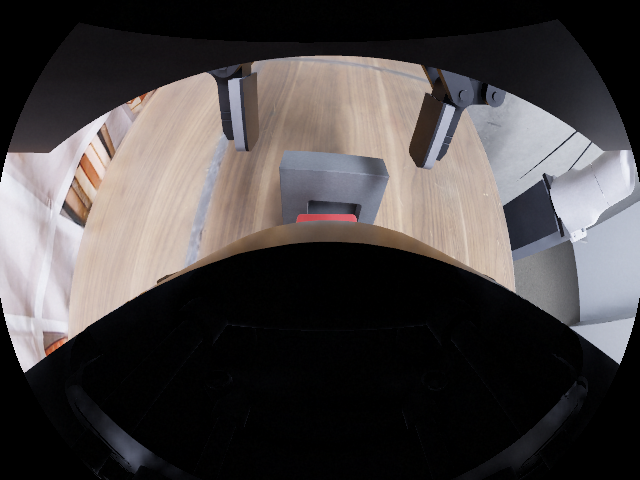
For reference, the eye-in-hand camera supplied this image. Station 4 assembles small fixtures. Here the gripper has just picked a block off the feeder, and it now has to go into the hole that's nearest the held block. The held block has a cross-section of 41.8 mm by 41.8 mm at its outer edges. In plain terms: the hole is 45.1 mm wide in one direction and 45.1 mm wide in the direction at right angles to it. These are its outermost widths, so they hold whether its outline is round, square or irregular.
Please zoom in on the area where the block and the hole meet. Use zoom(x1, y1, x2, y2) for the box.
zoom(270, 160, 390, 280)
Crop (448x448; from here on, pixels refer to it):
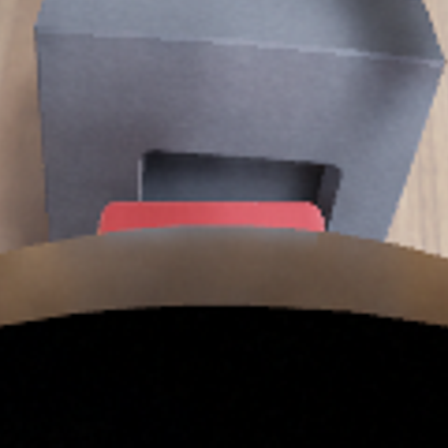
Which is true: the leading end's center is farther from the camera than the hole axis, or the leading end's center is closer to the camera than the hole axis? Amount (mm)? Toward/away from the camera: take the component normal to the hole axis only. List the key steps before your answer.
Leading end at [210, 275], hole at [232, 227]
Gap along the axis ≈ 25.7 mm
Pushed straight in, it lands at [211, 188]
Its miss has a component of 39.1 px closer to the camera
Scale that way ≈ 3.06 px/mm
Offset = 39.1 / 3.06 = 12.8 mm
Answer: 12.8 mm closer
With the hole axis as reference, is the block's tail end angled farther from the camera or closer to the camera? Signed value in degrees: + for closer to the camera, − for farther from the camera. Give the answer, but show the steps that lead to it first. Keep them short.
Leading end at [210, 275]
10 mm back along its center line: [210, 310]
If it were straight, that would be at [210, 313]
The difference has a component of 3.3 px closer to the camera
At about 3.13 px/mm, that's 3.3 / 3.13 = 1.1 mm
Its tail end leans asin(1.1 / 10) = 6° that way, so its leading end points farther from the camera
Answer: 6
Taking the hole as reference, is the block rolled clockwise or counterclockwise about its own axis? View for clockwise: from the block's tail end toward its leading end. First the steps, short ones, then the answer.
Across its leading end, its midline runs from [112, 274] to [309, 276]
Matched to the hole, that would run from [111, 269] to [308, 281]
So it's rolled about 5° counterclockwise
Answer: counterclockwise
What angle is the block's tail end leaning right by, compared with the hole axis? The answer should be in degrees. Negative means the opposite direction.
1
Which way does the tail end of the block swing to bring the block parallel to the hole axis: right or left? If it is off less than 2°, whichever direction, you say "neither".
neither
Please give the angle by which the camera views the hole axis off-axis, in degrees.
46
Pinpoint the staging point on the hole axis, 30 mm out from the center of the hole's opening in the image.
[233, 329]
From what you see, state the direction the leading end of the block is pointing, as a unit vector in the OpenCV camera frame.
[0.02, -0.71, 0.71]
